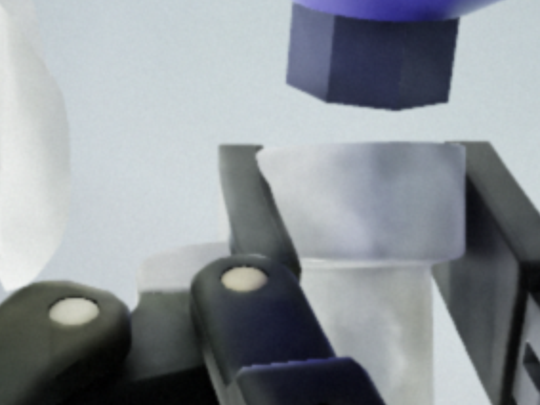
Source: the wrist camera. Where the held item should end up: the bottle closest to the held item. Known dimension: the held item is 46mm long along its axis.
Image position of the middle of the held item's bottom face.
(359, 149)
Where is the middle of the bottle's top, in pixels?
(369, 83)
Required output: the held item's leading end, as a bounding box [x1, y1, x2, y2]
[256, 141, 465, 155]
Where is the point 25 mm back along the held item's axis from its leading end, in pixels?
(364, 330)
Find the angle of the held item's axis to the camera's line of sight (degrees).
86°
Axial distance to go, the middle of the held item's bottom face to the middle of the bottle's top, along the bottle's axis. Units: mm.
9 mm
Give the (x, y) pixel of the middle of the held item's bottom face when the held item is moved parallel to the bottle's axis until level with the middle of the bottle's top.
(366, 84)
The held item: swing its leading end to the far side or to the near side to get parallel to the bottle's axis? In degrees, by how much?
Near side, 23°
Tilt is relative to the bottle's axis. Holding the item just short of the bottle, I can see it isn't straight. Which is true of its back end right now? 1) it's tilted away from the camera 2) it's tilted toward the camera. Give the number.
2
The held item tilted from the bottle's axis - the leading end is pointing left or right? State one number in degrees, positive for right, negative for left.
-8
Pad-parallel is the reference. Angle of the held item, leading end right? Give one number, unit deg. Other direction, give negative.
0
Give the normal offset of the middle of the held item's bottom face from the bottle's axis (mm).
1 mm
